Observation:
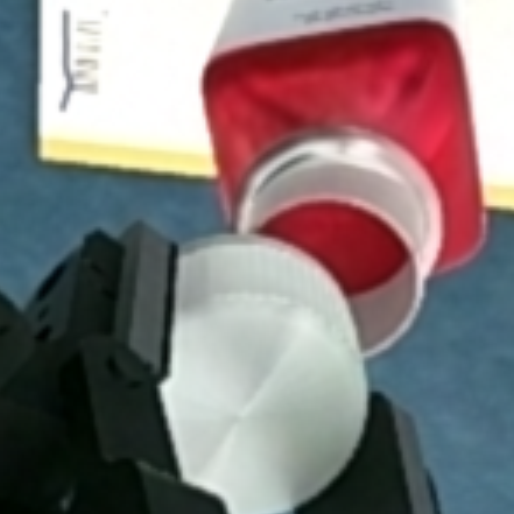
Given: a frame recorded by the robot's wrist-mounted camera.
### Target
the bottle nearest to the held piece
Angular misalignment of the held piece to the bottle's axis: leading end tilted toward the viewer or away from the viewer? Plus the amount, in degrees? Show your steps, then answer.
Leading end at (229, 348)
10 mm back along its center line: (235, 380)
If it were straight, that would be at (221, 384)
The difference has a component of 5.4 px toward the viewer
At about 5.28 px/mm, that's 5.4 / 5.28 = 1.0 mm
Its tail end leans asin(1.0 / 10) = 6° that way, so its leading end points away from the viewer
So: away, 6°
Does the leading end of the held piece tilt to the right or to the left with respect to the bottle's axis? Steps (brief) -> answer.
Leading end at (229, 348)
10 mm back along its center line: (235, 380)
If it were straight, that would be at (221, 384)
The difference has a component of 13.0 px to the right
At about 6.42 px/mm, that's 13.0 / 6.42 = 2.0 mm
Its tail end leans asin(2.0 / 10) = 12° that way, so its leading end points to the left
So: left
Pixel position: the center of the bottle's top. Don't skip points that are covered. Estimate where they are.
(327, 282)
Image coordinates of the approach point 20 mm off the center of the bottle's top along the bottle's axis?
(318, 344)
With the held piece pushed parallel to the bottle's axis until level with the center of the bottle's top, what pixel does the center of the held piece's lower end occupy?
(248, 272)
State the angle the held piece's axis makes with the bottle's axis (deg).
13°
